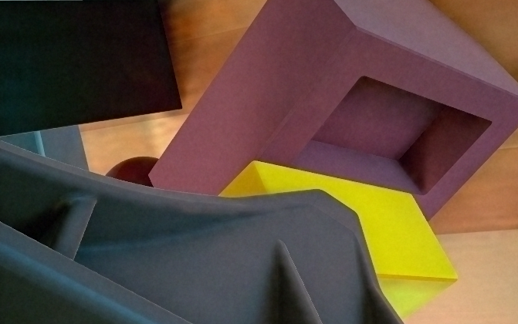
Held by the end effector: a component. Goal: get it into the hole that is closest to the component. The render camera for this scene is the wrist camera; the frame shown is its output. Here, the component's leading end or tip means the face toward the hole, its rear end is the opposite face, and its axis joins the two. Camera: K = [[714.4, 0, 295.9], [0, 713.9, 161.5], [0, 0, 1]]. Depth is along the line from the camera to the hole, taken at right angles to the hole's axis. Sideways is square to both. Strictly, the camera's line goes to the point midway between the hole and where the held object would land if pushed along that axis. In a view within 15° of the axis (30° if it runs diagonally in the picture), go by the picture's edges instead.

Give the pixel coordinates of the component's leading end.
(304, 211)
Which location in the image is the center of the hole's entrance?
(397, 144)
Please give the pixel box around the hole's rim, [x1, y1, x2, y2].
[286, 74, 493, 195]
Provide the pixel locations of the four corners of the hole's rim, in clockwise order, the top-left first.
(361, 74), (493, 121), (424, 195), (286, 169)
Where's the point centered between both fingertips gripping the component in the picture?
(288, 243)
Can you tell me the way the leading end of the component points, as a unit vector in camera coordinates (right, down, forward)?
[-0.37, -0.77, 0.51]
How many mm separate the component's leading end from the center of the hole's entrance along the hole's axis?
14 mm
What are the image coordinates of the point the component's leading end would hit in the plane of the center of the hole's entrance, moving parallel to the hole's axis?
(280, 172)
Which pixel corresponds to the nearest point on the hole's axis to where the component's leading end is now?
(424, 178)
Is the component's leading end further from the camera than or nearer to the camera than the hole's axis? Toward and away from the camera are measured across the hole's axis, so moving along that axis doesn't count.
Nearer
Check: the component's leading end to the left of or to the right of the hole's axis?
Left
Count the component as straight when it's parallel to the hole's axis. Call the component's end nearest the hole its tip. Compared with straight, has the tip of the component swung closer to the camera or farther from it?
closer
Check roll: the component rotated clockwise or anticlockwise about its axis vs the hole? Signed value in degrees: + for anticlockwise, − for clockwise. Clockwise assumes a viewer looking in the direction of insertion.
-1
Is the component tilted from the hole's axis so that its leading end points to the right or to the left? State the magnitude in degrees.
Right, 6°
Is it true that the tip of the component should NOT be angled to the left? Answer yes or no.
no
